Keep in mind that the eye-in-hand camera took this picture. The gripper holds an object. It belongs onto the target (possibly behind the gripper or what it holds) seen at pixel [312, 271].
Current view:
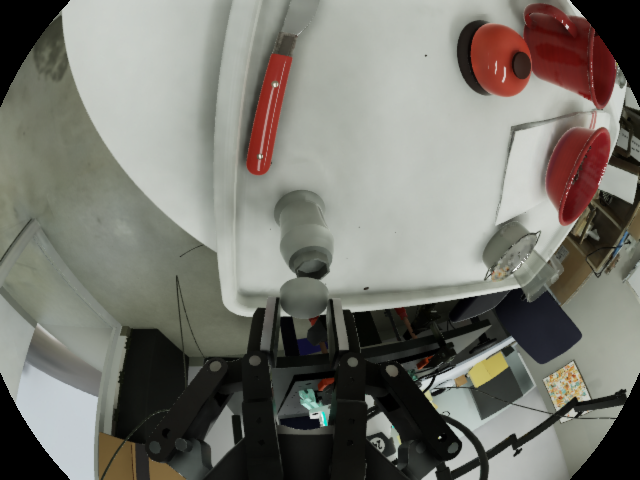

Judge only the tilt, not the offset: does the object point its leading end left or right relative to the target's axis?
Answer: right

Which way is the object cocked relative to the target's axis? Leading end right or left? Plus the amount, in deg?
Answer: right, 8.4°

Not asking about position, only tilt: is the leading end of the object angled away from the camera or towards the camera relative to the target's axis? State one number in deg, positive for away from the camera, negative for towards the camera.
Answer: 5.8

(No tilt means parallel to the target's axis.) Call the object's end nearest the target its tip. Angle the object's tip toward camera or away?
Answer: toward

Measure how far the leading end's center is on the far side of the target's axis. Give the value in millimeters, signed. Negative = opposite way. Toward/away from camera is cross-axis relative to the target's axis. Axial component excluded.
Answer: 1
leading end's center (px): [304, 294]
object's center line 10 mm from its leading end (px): [303, 307]
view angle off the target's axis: 49.7°
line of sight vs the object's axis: 49.8°
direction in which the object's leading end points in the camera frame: [-0.04, -0.60, 0.80]
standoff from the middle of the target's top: 16 mm
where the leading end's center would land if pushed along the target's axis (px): [300, 274]
